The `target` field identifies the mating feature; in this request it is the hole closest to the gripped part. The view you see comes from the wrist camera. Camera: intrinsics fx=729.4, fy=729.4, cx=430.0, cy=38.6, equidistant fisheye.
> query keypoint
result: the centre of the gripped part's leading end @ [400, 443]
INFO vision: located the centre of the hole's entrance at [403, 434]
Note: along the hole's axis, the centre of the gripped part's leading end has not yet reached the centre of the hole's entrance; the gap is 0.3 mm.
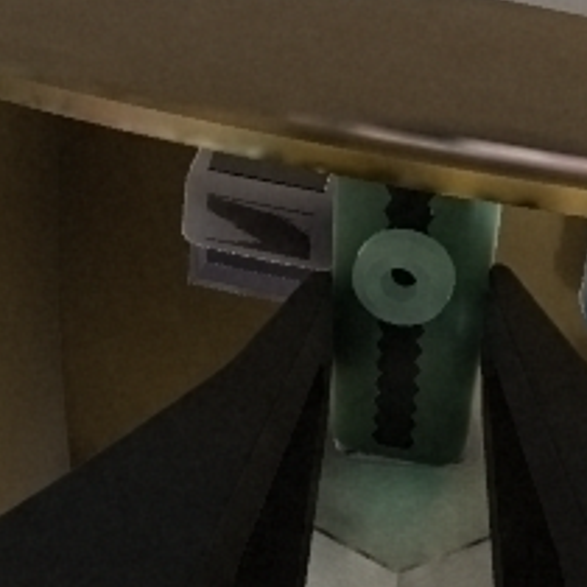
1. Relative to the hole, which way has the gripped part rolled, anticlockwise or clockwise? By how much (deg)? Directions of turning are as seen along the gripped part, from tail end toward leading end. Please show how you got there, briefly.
Across its leading end, its midline runs from [344, 431] to [457, 453]
Matched to the hole, that would run from [342, 438] to [458, 446]
So it's rolled about 11° clockwise
Answer: Clockwise, 11°
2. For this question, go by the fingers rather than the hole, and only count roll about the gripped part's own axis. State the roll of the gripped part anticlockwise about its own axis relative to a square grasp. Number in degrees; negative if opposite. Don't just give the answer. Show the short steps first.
Across its leading end, its midline runs from [344, 431] to [457, 453]
Square in the fingers, that would run from [342, 438] to [458, 446]
So it's rolled about 11° clockwise
Answer: -11
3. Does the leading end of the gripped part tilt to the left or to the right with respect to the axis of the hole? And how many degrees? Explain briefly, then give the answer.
Leading end at [400, 443]
30 mm back along its center line: [410, 308]
If it were straight, that would be at [414, 309]
The difference has a component of 4.2 px to the left
At about 6.21 px/mm, that's 4.2 / 6.21 = 0.7 mm
Its tail end leans asin(0.7 / 30) = 1° that way, so its leading end points to the right
Answer: Right, 1°
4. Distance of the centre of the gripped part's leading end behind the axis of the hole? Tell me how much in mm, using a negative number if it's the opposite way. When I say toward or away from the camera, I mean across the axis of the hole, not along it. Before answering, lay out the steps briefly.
Leading end at [400, 443], hole at [403, 434]
Gap along the axis ≈ 0.3 mm
Pushed straight in, it lands at [400, 444]
Its miss has a component of 10.1 px toward the viewer
Scale that way ≈ 3.53 px/mm
Offset = 10.1 / 3.53 = 2.9 mm
Answer: -2.9
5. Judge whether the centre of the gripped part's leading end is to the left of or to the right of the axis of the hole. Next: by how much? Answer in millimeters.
Left, 0.4 mm
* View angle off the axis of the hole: 48°
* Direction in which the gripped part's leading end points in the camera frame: [-0.08, 0.98, 0.18]
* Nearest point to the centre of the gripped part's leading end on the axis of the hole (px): [403, 433]
